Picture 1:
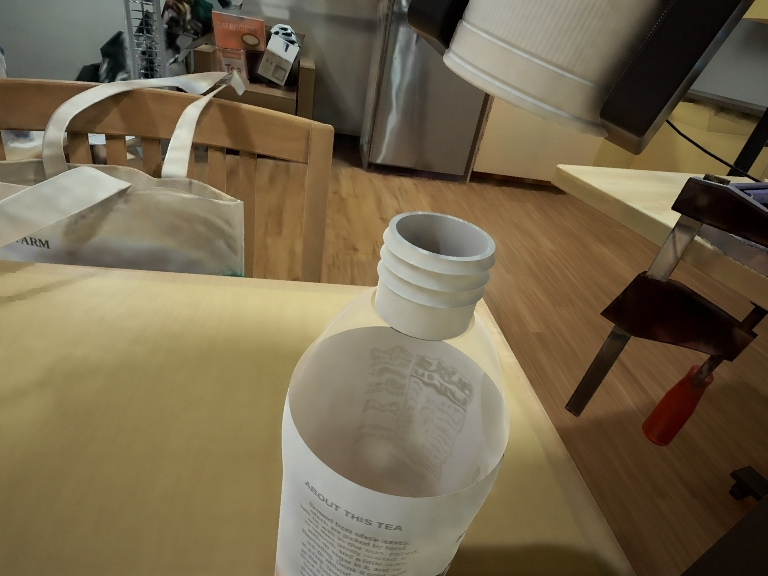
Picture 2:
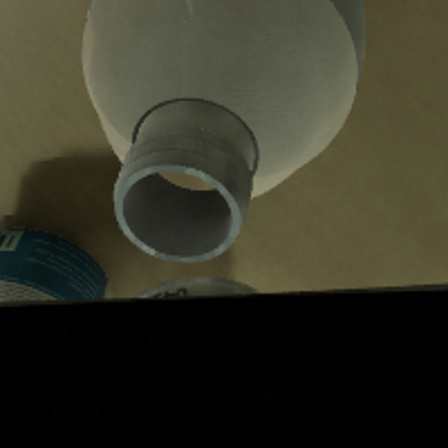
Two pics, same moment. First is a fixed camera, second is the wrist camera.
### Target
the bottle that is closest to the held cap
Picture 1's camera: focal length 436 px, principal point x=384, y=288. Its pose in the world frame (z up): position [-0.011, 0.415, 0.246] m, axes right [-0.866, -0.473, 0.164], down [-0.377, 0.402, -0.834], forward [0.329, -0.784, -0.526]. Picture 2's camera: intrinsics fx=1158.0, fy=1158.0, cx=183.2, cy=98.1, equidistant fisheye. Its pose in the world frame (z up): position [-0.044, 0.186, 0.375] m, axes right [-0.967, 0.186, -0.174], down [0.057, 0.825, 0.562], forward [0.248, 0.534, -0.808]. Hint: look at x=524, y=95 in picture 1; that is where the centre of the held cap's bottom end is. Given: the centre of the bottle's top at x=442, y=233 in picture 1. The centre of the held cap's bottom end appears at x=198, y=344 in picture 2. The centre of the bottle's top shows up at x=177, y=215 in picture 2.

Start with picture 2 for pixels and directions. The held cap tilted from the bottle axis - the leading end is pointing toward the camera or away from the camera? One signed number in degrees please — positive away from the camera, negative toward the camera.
4
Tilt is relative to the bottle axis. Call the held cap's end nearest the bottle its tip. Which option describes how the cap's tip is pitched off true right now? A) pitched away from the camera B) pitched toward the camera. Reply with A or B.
A
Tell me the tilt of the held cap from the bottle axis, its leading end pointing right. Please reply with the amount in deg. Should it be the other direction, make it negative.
-11
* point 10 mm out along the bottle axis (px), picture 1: x=452, y=192
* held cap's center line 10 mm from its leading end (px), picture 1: x=556, y=35
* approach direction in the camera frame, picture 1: [-0.16, 0.83, 0.53]
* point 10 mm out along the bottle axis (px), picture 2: x=167, y=249
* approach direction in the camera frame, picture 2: [0.17, -0.56, 0.81]
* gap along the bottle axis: 32.1 mm
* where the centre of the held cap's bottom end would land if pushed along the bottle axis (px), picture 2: x=226, y=225
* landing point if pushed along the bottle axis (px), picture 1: x=475, y=252
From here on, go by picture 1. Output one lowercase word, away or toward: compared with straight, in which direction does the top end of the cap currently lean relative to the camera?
toward
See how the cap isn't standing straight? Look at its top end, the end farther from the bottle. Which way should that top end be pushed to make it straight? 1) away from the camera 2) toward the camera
1
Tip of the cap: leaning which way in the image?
Left
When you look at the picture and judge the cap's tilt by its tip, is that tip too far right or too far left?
The tip is too far left.
